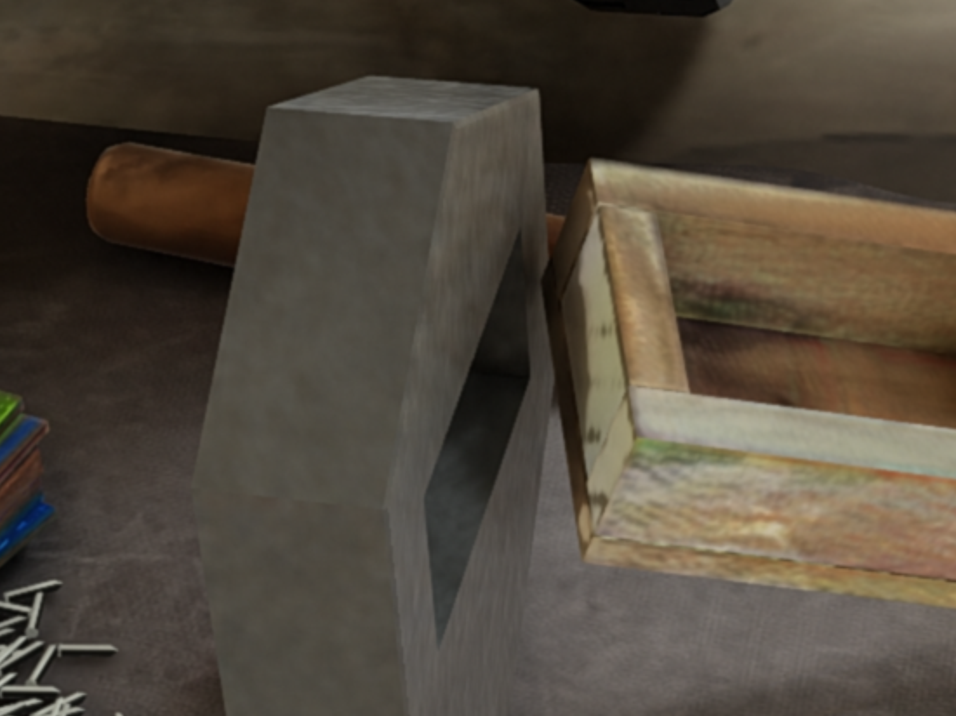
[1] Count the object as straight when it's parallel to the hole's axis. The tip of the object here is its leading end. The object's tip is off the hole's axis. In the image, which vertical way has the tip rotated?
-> Up

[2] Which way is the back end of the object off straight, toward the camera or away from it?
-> Away from the camera, by 26°.

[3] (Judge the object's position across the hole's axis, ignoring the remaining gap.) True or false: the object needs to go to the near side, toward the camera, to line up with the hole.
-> True

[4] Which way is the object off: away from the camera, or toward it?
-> away

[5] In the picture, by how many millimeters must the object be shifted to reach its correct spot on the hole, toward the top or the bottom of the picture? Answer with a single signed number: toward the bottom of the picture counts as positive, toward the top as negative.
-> +18.2 mm

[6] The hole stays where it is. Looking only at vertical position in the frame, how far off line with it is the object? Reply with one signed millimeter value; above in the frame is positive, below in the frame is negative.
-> +18.2 mm
